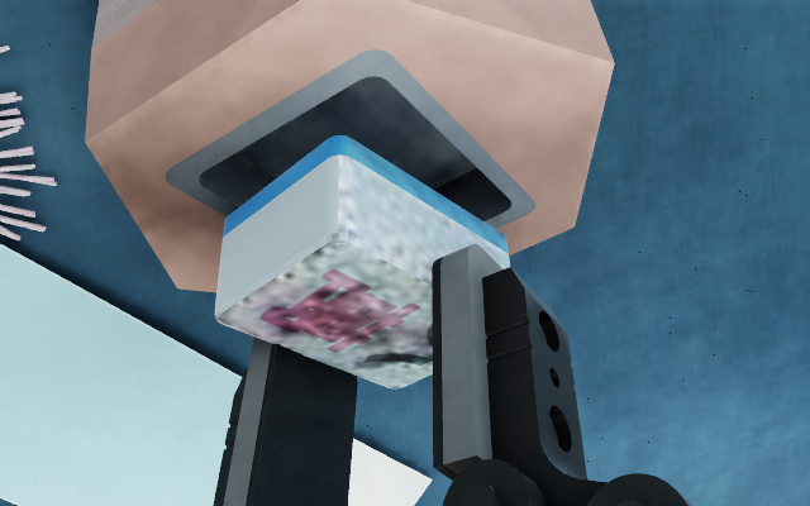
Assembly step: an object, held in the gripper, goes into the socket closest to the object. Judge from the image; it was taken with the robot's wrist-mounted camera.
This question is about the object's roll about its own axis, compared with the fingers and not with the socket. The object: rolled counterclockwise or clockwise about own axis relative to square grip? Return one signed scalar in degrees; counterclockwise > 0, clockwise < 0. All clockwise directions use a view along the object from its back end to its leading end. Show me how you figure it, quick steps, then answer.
Across its leading end, its midline runs from [274, 174] to [449, 269]
Square in the fingers, that would run from [290, 164] to [434, 276]
So it's rolled about 10° counterclockwise
=> +10
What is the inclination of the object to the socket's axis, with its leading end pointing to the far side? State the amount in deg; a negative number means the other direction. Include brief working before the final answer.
If it were straight, the object would be seen about 57° from end-on
It's seen about 54° from end-on
Its back end leans 57 - 54 = 3° to the near side, so its leading end points to the far side
=> +3
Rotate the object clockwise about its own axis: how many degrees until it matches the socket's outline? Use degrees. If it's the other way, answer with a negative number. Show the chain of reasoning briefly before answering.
Across its leading end, its midline runs from [274, 174] to [449, 269]
Matched to the socket, that would run from [293, 163] to [432, 277]
So it's rolled about 12° counterclockwise
=> +12
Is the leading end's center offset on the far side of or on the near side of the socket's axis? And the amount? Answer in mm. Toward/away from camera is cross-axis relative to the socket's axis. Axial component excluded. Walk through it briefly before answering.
Leading end at [369, 226], socket at [367, 193]
Gap along the axis ≈ 4.1 mm
Pushed straight in, it lands at [367, 207]
Its miss has a component of 14.4 px to the far side
Scale that way ≈ 3.11 px/mm
Offset = 14.4 / 3.11 = 4.6 mm
=> Far side, 4.6 mm
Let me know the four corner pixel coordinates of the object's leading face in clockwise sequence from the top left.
[218, 217], [338, 125], [513, 234], [392, 300]
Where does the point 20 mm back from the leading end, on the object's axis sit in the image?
[371, 321]
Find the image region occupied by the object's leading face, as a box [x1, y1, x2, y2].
[218, 125, 513, 300]
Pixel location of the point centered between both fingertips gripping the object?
[389, 344]
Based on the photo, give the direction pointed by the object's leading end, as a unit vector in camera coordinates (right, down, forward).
[-0.04, -0.83, 0.56]
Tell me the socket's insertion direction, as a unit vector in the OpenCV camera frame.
[-0.15, -0.85, 0.51]
